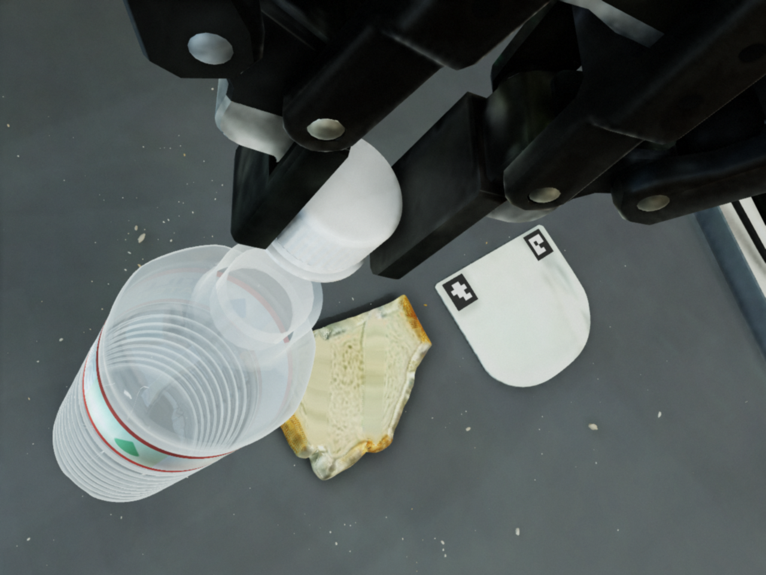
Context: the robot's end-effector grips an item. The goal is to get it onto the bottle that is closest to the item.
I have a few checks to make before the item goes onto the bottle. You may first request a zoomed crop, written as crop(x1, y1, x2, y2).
crop(150, 110, 400, 360)
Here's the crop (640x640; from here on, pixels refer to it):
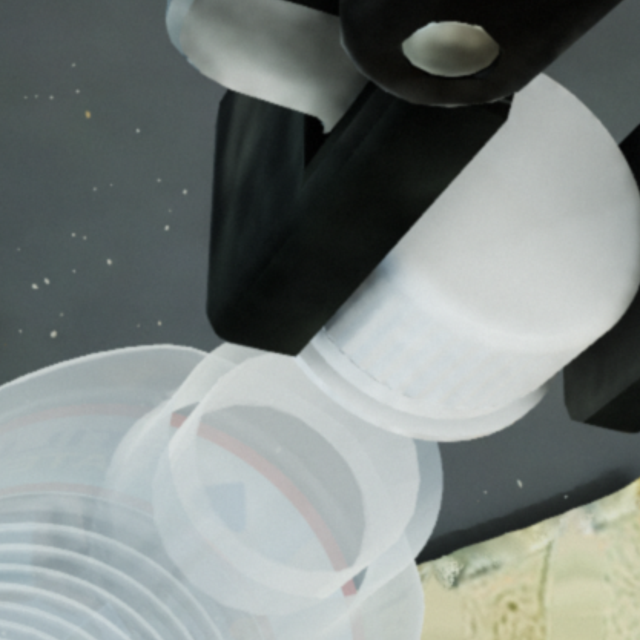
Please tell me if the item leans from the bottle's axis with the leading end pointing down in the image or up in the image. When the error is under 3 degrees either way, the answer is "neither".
neither
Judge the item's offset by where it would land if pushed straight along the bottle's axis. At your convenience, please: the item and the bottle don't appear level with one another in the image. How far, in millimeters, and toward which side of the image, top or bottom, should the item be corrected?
Toward the bottom, 4.3 mm
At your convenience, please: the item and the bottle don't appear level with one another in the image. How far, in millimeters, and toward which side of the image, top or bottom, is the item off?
Toward the top, 4.3 mm
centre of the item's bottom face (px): (414, 286)
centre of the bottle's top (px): (310, 459)
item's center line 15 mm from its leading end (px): (499, 199)
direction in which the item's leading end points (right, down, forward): [-0.50, 0.36, 0.79]
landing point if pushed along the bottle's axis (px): (294, 413)
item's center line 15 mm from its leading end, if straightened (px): (494, 200)
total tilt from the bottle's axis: 2 degrees
